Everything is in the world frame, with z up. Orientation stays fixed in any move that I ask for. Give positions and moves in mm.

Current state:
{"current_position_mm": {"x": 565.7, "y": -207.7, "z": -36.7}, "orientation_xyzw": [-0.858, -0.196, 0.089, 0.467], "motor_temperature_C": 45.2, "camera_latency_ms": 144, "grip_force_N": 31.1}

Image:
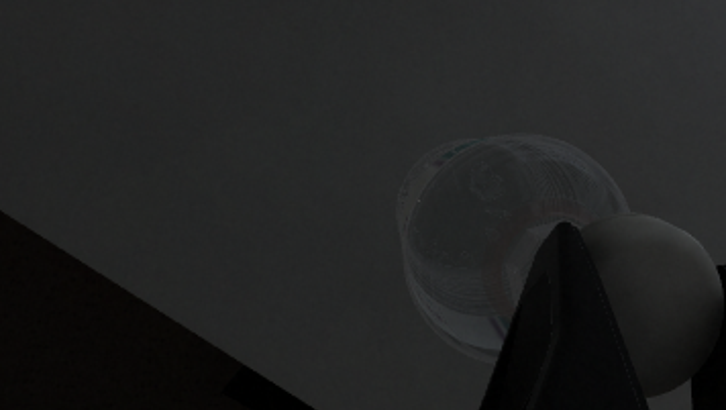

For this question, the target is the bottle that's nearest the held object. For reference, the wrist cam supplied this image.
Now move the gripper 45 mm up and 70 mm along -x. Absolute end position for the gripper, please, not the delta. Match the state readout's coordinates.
{"x": 495.7, "y": -207.7, "z": 8.3}
